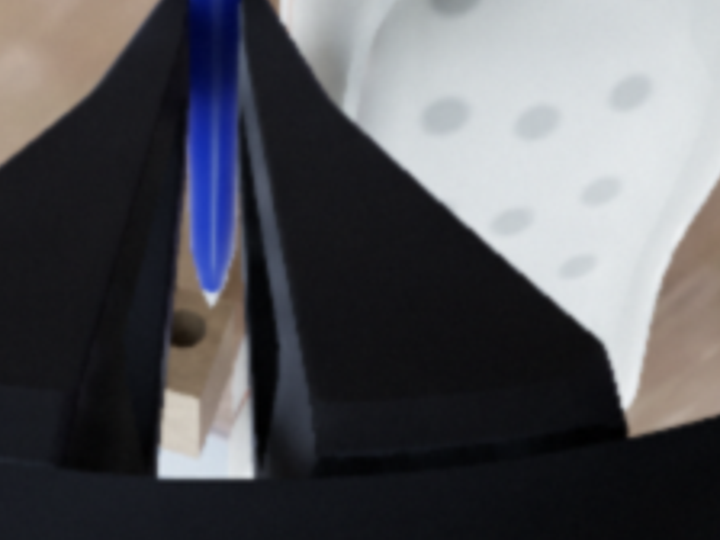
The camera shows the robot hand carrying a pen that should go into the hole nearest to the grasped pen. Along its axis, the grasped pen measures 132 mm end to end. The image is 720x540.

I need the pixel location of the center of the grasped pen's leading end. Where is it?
(212, 303)
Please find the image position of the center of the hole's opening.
(182, 328)
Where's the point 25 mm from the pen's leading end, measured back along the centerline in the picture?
(212, 230)
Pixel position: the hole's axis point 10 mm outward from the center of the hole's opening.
(182, 305)
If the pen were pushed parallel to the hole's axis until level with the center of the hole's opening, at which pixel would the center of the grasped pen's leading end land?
(211, 343)
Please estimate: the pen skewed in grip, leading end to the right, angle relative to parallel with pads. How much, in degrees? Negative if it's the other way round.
0
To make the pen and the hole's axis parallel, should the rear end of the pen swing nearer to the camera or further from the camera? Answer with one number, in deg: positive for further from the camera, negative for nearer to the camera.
-1
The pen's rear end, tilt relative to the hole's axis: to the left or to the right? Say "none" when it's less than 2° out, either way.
none
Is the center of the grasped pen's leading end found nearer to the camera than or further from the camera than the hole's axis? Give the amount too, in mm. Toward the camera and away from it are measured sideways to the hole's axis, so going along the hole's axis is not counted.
3.9 mm nearer
